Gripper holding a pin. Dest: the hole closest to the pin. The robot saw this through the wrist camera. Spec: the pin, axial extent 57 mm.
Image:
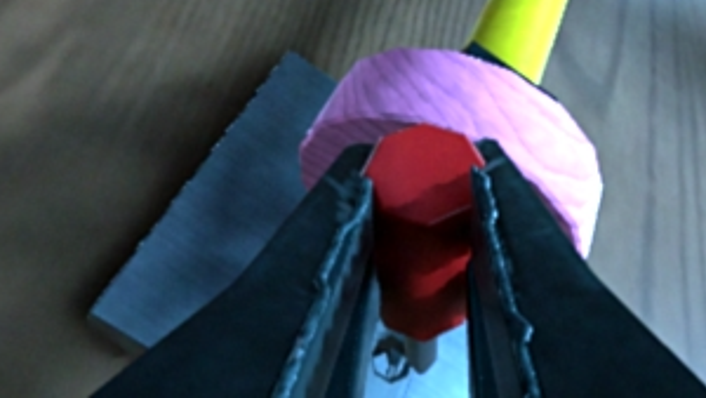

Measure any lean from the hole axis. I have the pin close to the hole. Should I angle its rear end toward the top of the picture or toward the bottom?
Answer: Bottom
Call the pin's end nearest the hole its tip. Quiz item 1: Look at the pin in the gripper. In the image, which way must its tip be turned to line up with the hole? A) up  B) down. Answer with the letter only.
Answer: A
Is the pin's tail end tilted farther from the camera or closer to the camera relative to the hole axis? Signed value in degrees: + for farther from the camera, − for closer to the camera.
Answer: -19.2
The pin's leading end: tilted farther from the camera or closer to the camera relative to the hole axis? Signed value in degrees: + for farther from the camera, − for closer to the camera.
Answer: 19.2
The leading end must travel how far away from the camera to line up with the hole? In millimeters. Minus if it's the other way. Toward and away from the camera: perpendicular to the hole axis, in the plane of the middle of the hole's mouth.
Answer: 2
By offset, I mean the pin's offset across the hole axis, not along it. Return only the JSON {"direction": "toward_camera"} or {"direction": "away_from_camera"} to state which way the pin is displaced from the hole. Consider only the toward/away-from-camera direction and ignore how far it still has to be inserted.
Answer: {"direction": "toward_camera"}
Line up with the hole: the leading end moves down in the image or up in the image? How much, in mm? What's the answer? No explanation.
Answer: up, 4 mm
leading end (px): (421, 367)
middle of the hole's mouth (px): (391, 355)
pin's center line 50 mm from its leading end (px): (424, 201)
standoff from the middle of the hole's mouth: 14 mm
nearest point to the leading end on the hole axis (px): (423, 340)
